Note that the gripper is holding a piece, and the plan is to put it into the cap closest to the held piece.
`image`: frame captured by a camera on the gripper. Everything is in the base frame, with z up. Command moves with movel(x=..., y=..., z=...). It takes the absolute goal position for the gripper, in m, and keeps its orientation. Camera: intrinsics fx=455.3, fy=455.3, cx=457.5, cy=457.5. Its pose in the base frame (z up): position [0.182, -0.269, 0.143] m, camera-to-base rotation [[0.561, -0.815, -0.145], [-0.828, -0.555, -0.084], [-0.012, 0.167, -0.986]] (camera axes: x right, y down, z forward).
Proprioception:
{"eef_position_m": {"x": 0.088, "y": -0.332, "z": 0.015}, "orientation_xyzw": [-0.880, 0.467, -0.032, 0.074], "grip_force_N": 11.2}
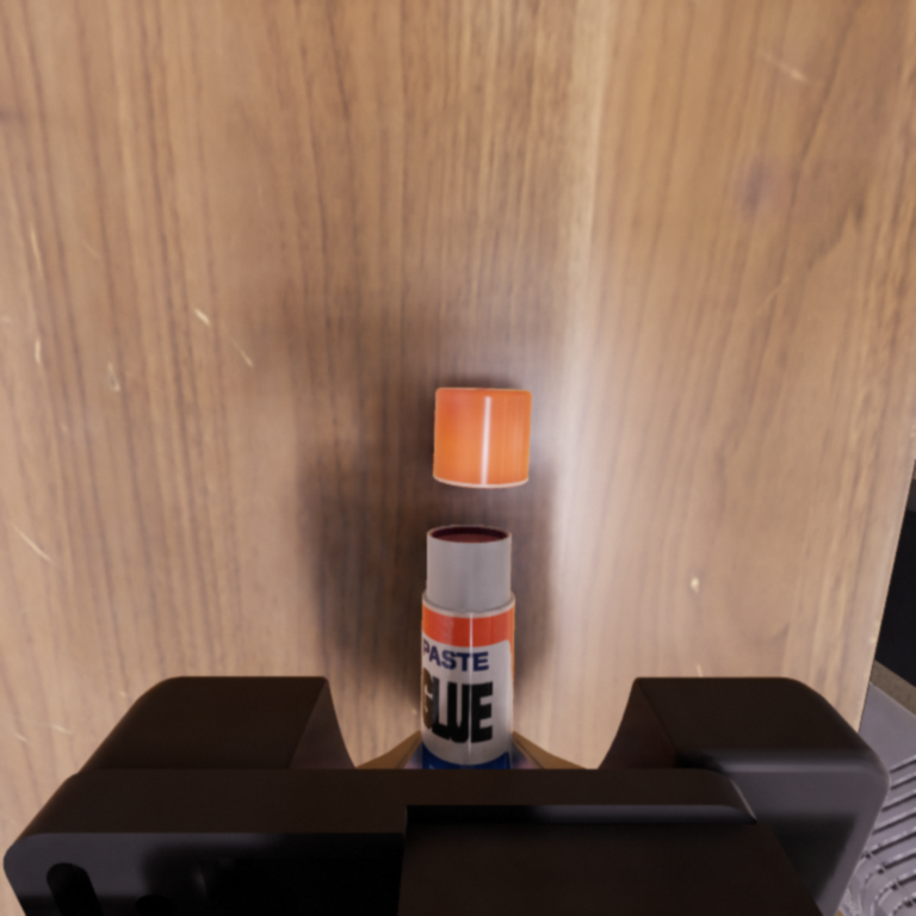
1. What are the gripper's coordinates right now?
{"x": 0.088, "y": -0.332, "z": 0.015}

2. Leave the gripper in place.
movel(x=0.088, y=-0.332, z=0.015)
